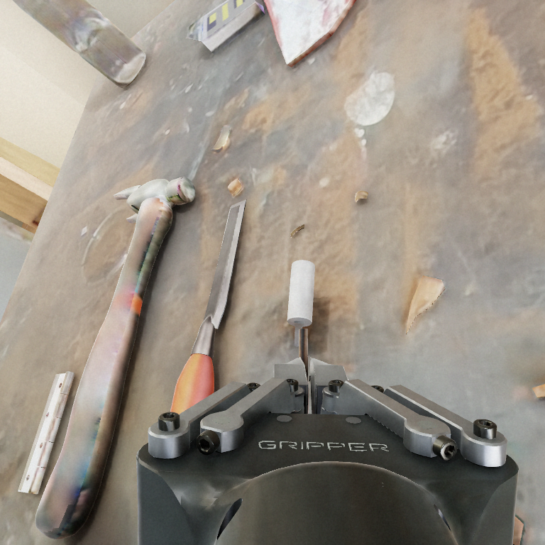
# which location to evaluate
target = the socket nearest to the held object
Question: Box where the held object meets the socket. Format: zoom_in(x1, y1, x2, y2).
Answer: zoom_in(250, 290, 350, 390)
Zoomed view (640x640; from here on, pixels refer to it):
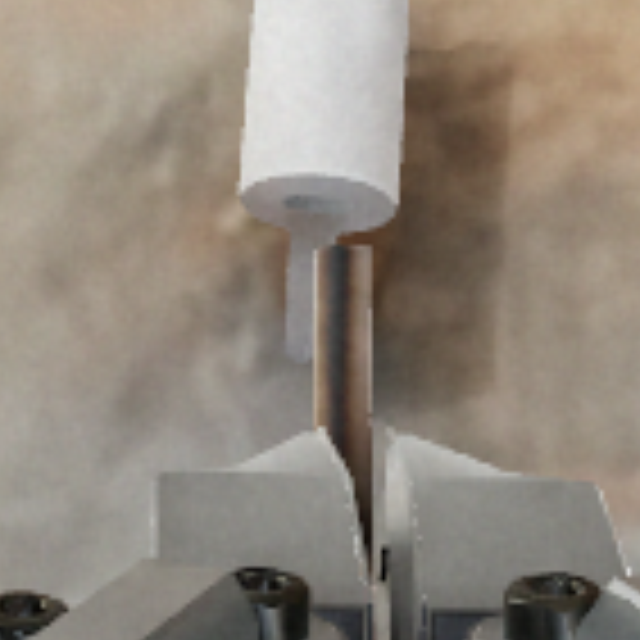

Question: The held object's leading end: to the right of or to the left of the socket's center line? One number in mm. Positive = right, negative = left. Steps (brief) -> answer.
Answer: Leading end at (342, 248), socket at (317, 204)
Gap along the axis ≈ 3.5 mm
Pushed straight in, it lands at (345, 206)
Its miss has a component of 27.4 px right
Scale that way ≈ 12.65 px/mm
Offset = 27.4 / 12.65 = 2.2 mm
Answer: 2.2

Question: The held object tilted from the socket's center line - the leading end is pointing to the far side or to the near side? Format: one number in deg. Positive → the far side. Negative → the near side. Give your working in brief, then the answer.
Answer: If it were straight, the held object would be seen about 69° from end-on
It's seen about 68° from end-on
Its tail end leans 69 - 68 = 1° to the near side, so its leading end points to the far side
Answer: 1

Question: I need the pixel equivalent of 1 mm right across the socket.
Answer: 12.6
